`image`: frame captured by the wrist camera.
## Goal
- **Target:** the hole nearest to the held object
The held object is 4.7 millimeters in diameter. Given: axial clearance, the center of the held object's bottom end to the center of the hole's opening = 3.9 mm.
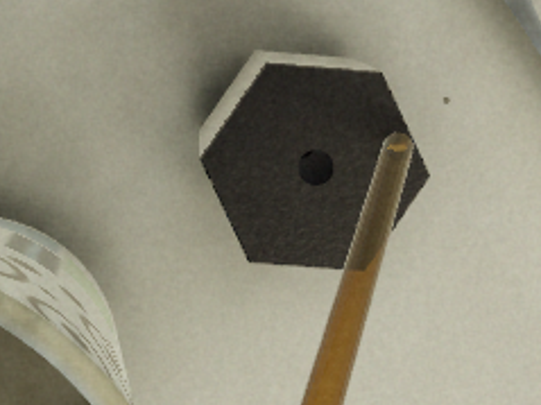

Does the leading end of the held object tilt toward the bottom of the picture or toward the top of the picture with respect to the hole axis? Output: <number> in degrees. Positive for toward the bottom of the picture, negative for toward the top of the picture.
-19

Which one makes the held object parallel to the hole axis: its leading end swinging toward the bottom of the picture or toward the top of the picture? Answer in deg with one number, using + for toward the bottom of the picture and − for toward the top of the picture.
19

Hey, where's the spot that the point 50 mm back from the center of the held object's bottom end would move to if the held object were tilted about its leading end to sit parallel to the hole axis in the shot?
(455, 187)

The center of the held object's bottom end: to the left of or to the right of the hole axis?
Right

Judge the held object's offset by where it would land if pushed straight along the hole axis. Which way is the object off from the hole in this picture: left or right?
right

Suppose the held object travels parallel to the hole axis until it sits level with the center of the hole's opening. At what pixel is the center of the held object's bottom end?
(395, 141)

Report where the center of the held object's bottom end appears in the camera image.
(399, 144)

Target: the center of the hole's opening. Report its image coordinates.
(315, 167)

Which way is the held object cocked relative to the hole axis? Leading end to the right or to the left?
Right

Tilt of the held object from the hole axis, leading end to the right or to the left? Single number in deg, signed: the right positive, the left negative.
15

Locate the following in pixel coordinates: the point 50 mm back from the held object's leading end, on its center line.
(350, 308)

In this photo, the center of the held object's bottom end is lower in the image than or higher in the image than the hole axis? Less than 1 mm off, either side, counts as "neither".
Higher

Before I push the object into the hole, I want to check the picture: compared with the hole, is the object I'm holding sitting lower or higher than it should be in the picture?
higher
